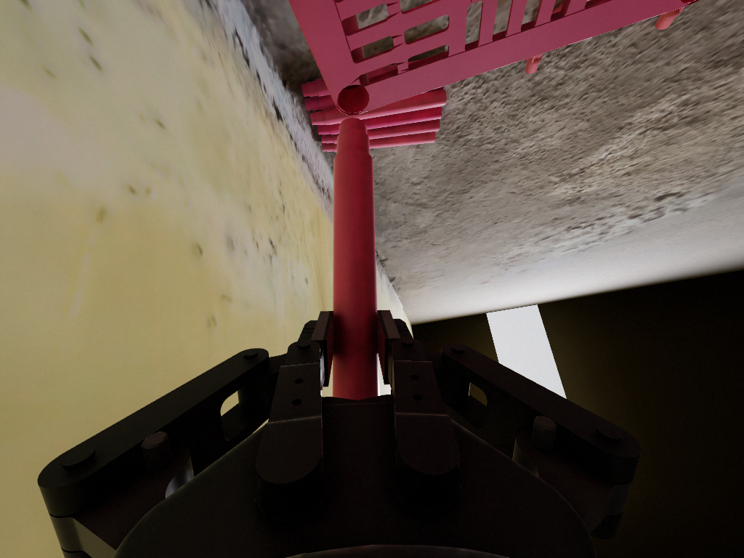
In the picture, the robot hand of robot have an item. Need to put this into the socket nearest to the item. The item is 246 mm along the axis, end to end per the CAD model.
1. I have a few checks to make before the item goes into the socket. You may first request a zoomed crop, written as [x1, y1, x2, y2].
[280, 30, 480, 230]
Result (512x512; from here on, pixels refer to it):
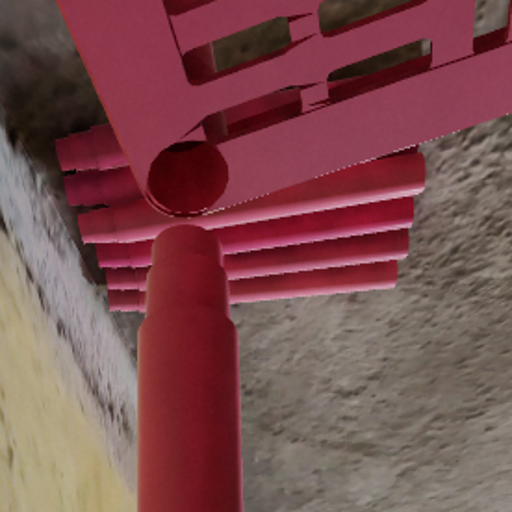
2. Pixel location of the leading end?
(187, 251)
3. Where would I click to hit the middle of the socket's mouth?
(188, 178)
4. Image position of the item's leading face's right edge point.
(222, 249)
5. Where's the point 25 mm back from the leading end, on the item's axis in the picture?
(188, 339)
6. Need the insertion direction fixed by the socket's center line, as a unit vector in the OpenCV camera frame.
[-0.14, -0.95, 0.28]
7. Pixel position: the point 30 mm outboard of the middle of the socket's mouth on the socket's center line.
(203, 270)
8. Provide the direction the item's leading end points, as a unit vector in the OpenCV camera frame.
[-0.02, -0.98, 0.22]
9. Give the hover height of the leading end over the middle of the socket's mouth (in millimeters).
23.4 mm
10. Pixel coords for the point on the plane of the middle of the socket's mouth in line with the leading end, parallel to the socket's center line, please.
(176, 180)
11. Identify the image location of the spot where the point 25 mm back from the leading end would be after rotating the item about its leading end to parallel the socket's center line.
(199, 333)
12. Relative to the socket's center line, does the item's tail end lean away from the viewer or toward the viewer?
away
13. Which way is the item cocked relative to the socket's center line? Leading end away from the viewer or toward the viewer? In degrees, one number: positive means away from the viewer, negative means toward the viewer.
-4
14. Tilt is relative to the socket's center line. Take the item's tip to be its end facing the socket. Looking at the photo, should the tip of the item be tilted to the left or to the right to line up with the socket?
To the left.
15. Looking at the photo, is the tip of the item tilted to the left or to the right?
To the right.
